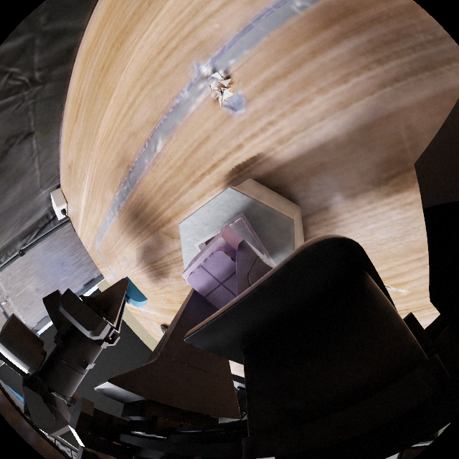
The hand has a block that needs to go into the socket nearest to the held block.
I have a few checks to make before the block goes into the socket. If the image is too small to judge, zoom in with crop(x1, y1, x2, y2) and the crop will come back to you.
crop(170, 190, 300, 320)
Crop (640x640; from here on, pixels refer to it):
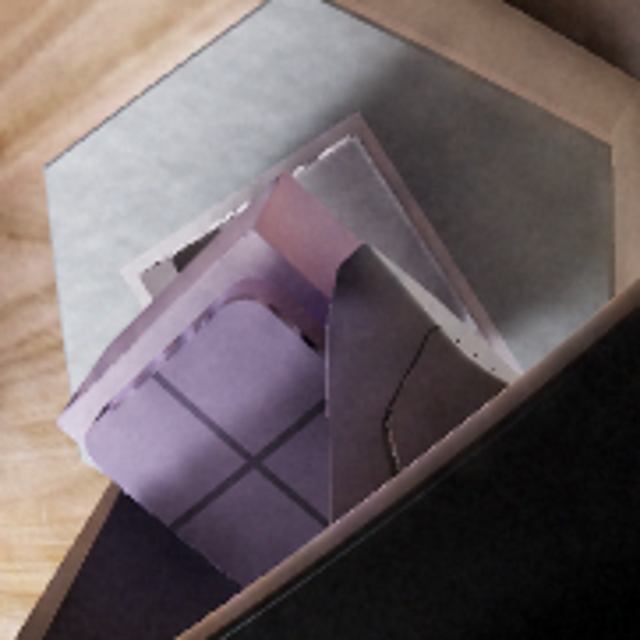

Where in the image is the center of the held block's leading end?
(291, 352)

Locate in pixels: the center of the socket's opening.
(315, 325)

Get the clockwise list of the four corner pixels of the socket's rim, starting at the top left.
(137, 275), (353, 132), (508, 376), (280, 494)

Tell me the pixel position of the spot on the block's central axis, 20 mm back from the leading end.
(261, 442)

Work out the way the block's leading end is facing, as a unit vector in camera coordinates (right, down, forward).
[0.14, -0.30, 0.94]

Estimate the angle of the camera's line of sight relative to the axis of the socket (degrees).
22.9°

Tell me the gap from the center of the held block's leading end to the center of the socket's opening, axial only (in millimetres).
6.5 mm

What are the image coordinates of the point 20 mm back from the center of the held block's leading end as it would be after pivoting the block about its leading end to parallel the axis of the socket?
(232, 414)

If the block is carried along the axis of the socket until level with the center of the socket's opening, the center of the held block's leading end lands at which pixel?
(306, 335)

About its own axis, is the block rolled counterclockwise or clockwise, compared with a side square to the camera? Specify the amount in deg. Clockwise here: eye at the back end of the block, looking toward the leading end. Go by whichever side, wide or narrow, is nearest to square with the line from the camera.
Clockwise, 27.3°

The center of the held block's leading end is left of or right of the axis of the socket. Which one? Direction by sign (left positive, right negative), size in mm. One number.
1.1

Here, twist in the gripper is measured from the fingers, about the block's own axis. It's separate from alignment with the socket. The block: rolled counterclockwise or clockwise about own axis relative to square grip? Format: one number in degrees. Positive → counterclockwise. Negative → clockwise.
-0.2

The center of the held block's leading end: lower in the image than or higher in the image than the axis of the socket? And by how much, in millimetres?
Lower, 1.4 mm

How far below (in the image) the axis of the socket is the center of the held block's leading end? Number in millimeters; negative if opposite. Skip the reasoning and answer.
1.4

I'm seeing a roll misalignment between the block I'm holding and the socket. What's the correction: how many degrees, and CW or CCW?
10.7° CW

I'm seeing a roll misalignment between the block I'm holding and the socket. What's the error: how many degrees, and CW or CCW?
10.7° CCW

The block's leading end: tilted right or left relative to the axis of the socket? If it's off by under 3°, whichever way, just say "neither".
Left

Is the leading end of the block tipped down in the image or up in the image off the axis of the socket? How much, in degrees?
Up, 8.0°

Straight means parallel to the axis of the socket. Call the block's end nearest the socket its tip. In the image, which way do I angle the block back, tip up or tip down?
Tip down

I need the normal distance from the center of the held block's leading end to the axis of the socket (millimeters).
1.8 mm
